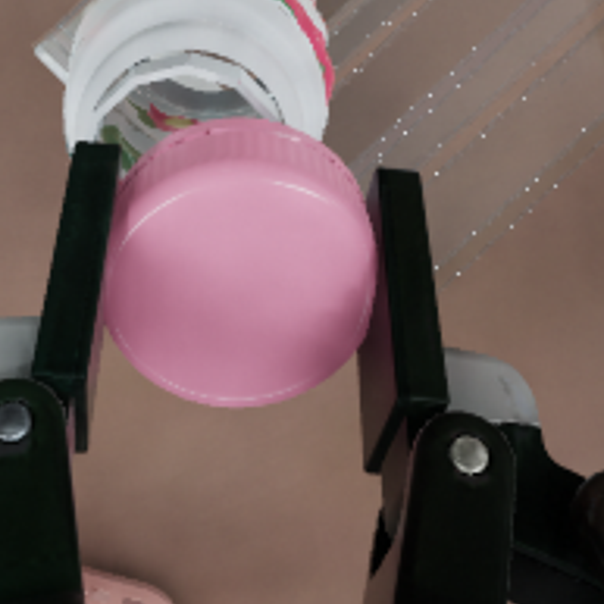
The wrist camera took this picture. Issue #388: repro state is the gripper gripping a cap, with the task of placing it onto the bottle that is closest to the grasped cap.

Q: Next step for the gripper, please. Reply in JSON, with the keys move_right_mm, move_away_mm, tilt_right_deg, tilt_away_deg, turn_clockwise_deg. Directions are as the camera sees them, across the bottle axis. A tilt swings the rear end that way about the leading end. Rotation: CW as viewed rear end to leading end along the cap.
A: {"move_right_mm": -9.4, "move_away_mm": -7.0, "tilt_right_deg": -2, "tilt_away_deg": -10, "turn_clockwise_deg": 0}
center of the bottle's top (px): (184, 170)
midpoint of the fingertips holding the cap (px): (243, 187)
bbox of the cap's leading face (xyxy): [106, 117, 368, 349]
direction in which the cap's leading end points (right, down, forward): [-0.05, -0.33, 0.94]
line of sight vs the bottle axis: 16°
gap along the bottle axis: 10.9 mm
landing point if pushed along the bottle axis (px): (238, 215)
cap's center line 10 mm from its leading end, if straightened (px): (239, 261)
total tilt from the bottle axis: 10°
